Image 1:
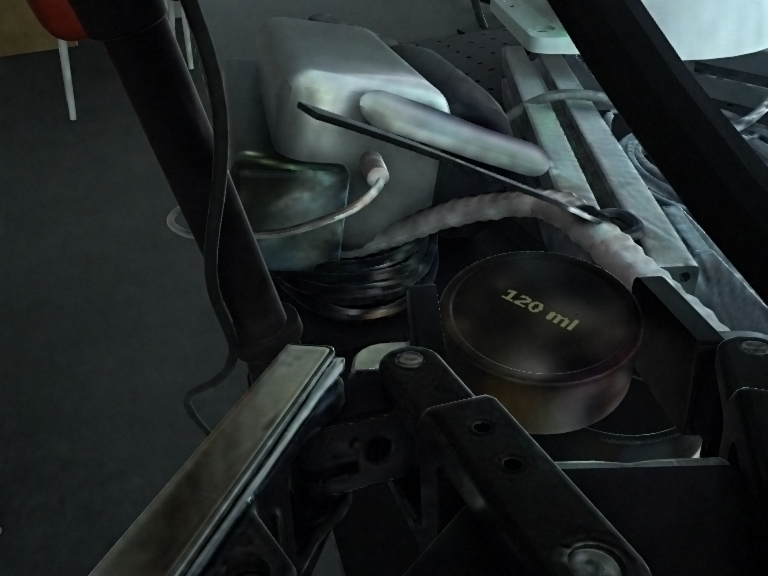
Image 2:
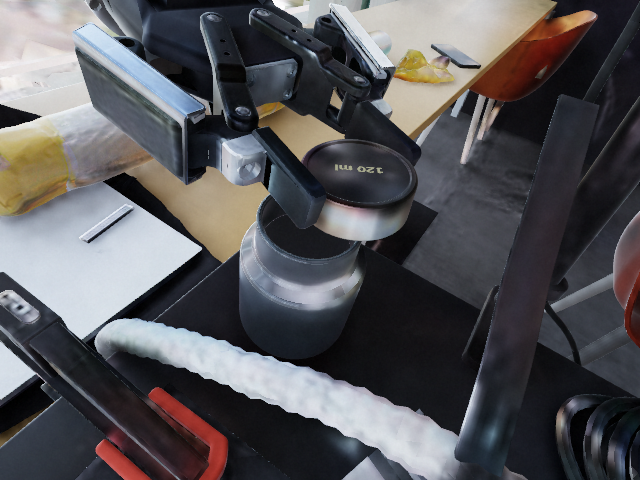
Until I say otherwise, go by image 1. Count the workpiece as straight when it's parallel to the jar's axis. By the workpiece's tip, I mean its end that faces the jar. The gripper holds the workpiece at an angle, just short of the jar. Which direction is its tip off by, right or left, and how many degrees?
Left, 4 degrees
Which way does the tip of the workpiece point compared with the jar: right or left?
Left
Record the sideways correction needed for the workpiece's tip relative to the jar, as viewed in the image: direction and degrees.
Right, 4°
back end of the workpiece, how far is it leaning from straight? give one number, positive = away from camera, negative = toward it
-4°
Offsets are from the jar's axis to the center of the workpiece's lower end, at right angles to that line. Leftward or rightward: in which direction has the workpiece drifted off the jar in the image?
Leftward
